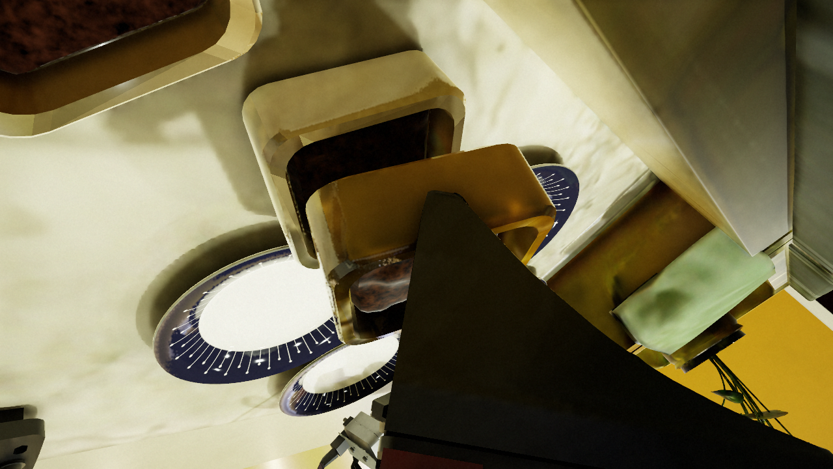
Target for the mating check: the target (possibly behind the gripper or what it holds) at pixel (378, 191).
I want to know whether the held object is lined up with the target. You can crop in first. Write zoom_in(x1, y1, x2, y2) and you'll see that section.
zoom_in(160, 10, 610, 460)
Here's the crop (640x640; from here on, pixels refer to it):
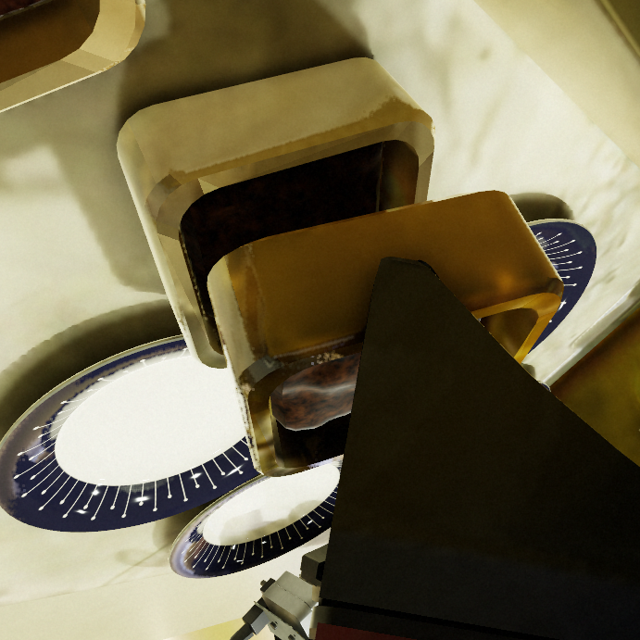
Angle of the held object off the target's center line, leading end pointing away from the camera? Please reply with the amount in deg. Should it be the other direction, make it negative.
-5
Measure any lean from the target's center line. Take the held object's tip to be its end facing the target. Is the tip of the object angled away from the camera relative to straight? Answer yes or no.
no
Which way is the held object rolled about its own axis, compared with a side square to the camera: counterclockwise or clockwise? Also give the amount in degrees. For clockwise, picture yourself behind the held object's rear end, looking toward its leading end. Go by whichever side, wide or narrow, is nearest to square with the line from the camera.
Clockwise, 16°
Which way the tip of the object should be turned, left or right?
It should be turned to the left.
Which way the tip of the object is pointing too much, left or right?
It points too much to the right.
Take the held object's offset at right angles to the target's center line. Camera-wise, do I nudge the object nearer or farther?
nearer
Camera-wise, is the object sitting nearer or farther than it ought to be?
farther
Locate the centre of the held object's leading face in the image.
(355, 297)
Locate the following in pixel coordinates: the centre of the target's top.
(310, 259)
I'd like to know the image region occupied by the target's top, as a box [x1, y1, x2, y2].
[139, 107, 442, 380]
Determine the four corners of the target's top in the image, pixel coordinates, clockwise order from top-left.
(139, 191), (442, 107), (413, 300), (203, 380)
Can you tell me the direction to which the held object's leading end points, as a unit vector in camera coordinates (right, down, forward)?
[-0.34, -0.82, 0.46]
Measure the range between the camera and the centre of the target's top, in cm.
20.2 cm
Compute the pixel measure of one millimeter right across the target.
3.0
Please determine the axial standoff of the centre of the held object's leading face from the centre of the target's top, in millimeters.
16.2 mm
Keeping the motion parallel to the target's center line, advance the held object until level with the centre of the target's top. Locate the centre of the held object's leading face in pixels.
(335, 265)
